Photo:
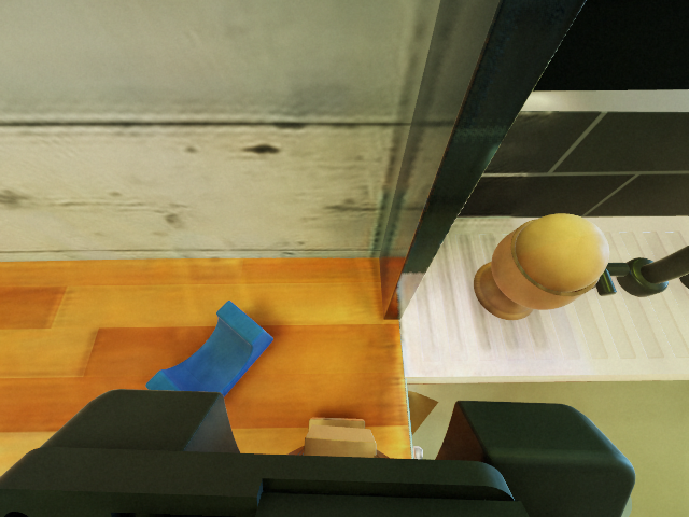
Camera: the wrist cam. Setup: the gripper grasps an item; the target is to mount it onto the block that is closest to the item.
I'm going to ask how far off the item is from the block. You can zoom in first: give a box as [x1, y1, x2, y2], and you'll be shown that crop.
[230, 320, 400, 490]
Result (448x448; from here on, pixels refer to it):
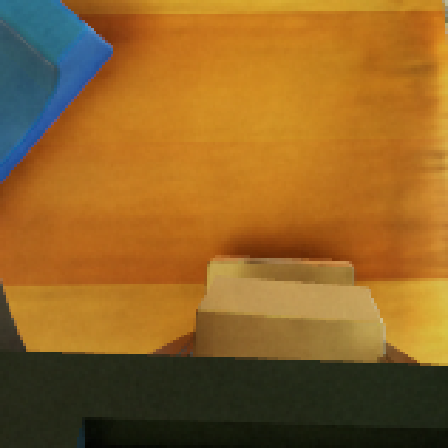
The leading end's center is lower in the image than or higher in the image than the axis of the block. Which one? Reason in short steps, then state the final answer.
Leading end at (285, 369), block at (277, 346)
Gap along the axis ≈ 10.8 mm
Pushed straight on, it lands at (286, 359)
Its miss has a component of 13.9 px toward the bottom of the picture
Scale that way ≈ 5.96 px/mm
Offset = 13.9 / 5.96 = 2.3 mm
Answer: Lower
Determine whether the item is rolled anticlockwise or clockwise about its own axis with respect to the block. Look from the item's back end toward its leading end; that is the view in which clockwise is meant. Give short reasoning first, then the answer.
Across its leading end, its midline runs from (205, 363) to (366, 376)
Matched to the block, that would run from (205, 366) to (366, 372)
So it's rolled about 2° clockwise
Answer: Clockwise
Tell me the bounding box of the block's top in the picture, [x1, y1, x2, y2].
[193, 259, 356, 440]
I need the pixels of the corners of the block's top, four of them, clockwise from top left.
(205, 259), (356, 264), (356, 440), (193, 433)
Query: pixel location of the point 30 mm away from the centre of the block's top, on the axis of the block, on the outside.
(273, 374)
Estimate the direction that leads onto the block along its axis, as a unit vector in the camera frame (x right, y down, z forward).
[0.00, 0.42, 0.91]
